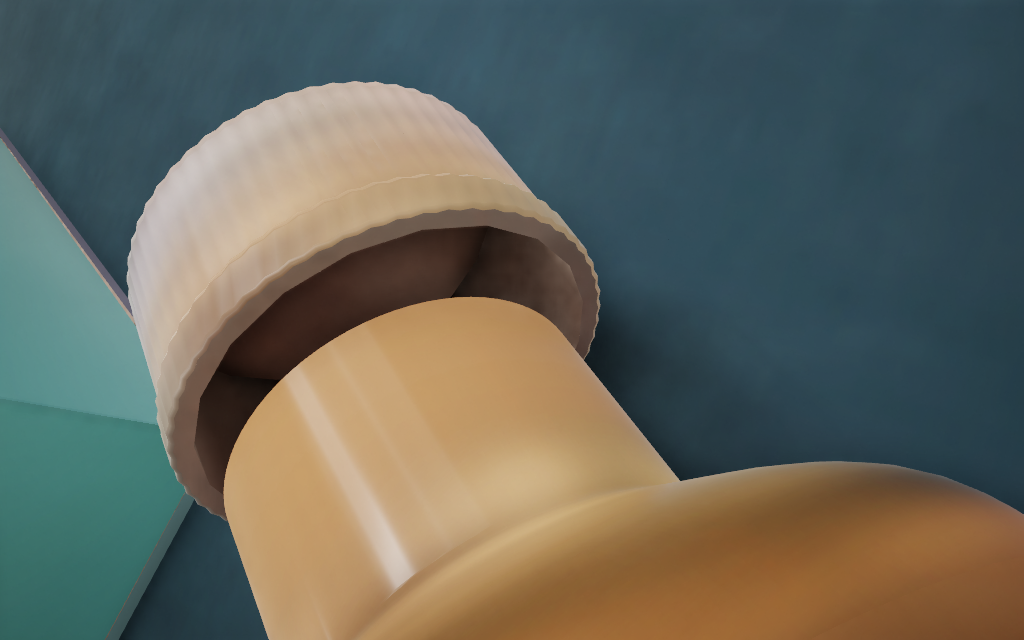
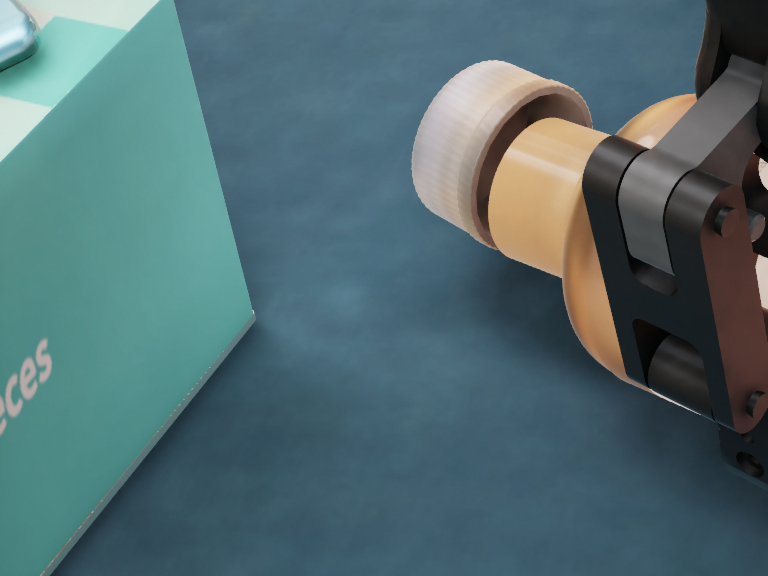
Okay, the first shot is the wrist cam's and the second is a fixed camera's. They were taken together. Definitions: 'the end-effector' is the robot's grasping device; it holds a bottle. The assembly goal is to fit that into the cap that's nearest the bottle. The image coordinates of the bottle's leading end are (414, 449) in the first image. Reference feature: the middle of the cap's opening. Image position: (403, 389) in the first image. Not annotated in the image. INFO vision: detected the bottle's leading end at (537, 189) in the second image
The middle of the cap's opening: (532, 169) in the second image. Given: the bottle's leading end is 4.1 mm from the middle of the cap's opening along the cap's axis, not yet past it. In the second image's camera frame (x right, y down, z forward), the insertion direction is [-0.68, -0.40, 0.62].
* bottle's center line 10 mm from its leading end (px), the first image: (460, 532)
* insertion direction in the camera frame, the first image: [-0.45, -0.67, 0.59]
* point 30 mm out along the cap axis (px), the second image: (630, 217)
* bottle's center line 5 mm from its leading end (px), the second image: (554, 195)
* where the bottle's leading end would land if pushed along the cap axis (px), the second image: (524, 182)
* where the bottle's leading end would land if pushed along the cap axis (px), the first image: (396, 416)

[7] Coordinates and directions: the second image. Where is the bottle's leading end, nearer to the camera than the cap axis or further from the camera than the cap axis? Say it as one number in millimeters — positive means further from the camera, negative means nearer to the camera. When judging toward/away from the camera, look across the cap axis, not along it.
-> 0

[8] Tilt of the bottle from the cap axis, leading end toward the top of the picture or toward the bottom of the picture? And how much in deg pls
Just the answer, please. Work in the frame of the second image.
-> 6° down

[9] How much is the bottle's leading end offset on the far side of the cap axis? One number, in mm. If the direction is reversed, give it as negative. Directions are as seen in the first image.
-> 3

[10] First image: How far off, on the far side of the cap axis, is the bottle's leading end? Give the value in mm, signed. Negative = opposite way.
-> 3
